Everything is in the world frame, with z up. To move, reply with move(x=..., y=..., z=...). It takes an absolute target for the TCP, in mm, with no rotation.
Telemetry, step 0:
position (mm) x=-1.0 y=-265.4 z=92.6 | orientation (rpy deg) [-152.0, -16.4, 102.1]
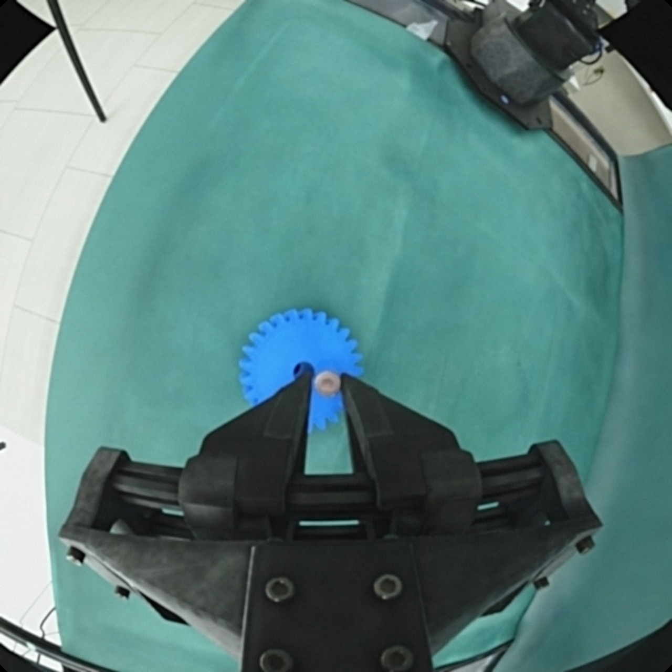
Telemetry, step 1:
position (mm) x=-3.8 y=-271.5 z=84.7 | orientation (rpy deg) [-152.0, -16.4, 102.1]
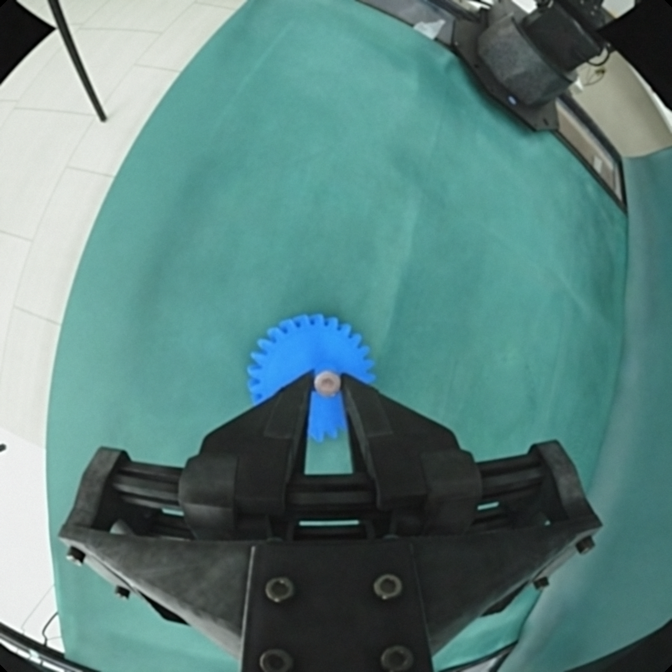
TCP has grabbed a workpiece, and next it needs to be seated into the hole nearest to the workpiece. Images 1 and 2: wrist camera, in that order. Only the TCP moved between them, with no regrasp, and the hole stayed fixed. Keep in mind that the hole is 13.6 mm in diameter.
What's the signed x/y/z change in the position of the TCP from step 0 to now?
x=-2.8 y=-6.1 z=-7.9

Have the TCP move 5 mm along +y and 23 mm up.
move(x=-3.8, y=-266.5, z=107.7)
